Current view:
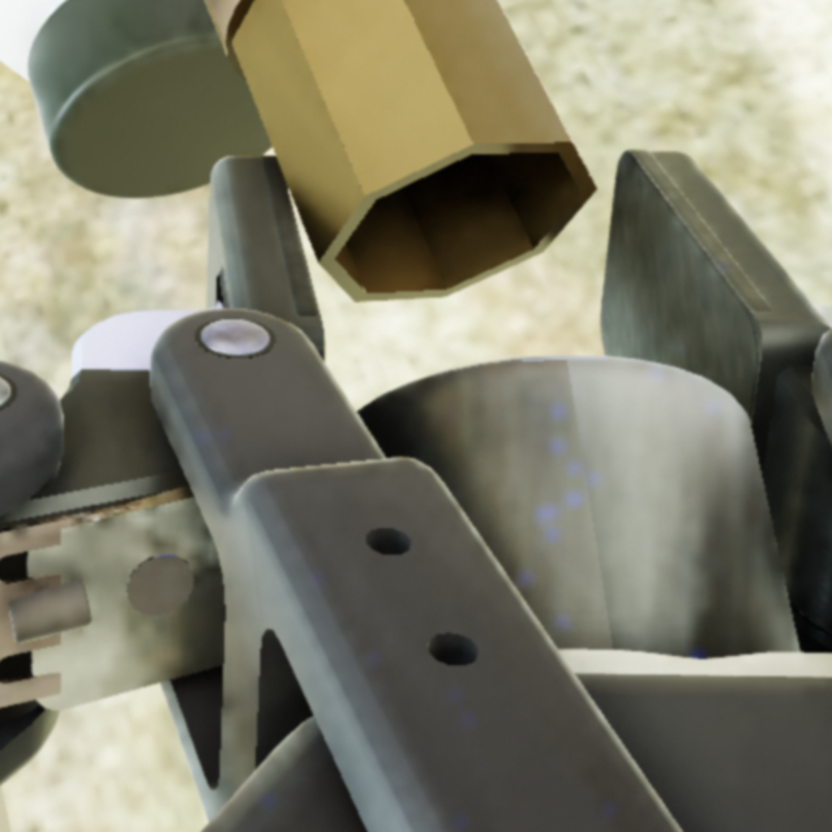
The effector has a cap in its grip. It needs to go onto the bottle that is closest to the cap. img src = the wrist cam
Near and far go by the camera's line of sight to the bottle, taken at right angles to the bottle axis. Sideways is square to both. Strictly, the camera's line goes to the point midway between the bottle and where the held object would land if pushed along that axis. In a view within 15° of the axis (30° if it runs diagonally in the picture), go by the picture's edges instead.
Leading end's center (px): [534, 429]
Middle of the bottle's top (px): [459, 225]
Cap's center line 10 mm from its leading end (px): [552, 558]
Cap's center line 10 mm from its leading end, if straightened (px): [589, 551]
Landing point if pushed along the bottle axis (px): [428, 194]

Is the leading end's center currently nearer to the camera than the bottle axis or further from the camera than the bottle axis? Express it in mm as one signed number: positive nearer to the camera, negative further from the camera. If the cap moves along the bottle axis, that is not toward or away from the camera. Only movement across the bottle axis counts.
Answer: +7.4

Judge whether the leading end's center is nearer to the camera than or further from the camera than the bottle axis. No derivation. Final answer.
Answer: Nearer

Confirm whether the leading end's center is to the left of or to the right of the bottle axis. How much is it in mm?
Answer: 1.3 mm left

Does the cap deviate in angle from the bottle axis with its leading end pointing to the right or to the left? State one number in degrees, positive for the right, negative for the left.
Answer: +15

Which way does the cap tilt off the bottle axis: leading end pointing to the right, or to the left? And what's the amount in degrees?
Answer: 15° right
